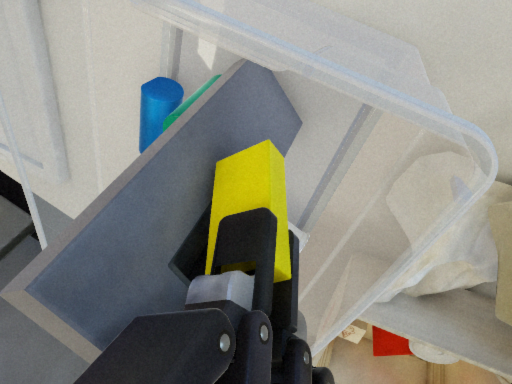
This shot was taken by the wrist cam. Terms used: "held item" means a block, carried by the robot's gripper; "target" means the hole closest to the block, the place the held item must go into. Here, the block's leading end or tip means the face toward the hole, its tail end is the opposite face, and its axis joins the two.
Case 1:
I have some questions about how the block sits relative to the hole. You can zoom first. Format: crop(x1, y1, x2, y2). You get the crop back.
crop(60, 140, 290, 370)
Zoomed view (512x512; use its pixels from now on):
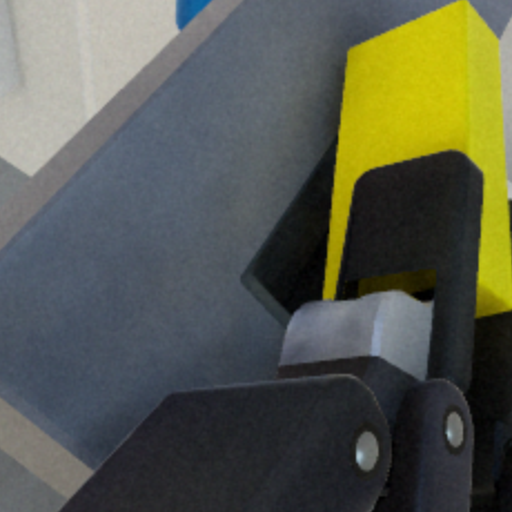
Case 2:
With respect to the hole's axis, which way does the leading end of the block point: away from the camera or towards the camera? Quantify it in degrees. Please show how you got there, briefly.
Leading end at [357, 184]
20 mm back along its center line: [446, 153]
If it were straight, that would be at [436, 164]
The difference has a component of 14.4 px away from the camera
At about 3.42 px/mm, that's 14.4 / 3.42 = 4.2 mm
Its tail end leans asin(4.2 / 20) = 12° that way, so its leading end points towards the camera
Answer: 12° towards
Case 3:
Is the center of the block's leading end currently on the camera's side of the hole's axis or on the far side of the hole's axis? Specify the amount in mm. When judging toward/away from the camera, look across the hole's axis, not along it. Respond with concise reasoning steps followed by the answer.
Leading end at [357, 184], hole at [359, 182]
Gap along the axis ≈ 6.1 mm
Pushed straight in, it lands at [335, 189]
Its miss has a component of 24.9 px towards the camera
Scale that way ≈ 3.54 px/mm
Offset = 24.9 / 3.54 = 7.0 mm
Answer: 7.0 mm to the camera's side
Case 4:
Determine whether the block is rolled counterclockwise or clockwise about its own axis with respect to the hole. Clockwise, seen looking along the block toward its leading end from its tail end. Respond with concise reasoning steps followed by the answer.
Across its leading end, its midline runs from [345, 332] to [366, 67]
Matched to the hole, that would run from [309, 301] to [391, 98]
So it's rolled about 19° counterclockwise
Answer: Counterclockwise
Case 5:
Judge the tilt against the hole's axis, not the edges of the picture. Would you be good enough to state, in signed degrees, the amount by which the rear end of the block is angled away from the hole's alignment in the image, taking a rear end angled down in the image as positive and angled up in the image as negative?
-4°
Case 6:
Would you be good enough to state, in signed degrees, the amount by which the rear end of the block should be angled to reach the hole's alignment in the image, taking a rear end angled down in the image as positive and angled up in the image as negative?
+4°
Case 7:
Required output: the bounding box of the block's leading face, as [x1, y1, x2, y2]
[318, 47, 385, 346]
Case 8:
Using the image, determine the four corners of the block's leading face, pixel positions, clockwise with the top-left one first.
[345, 47], [385, 85], [370, 346], [318, 317]
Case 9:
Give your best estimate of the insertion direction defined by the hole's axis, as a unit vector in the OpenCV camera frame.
[-0.76, 0.23, 0.61]
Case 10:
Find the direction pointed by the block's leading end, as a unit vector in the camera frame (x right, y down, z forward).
[-0.85, 0.32, 0.42]
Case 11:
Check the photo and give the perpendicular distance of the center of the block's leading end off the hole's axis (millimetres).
7.0
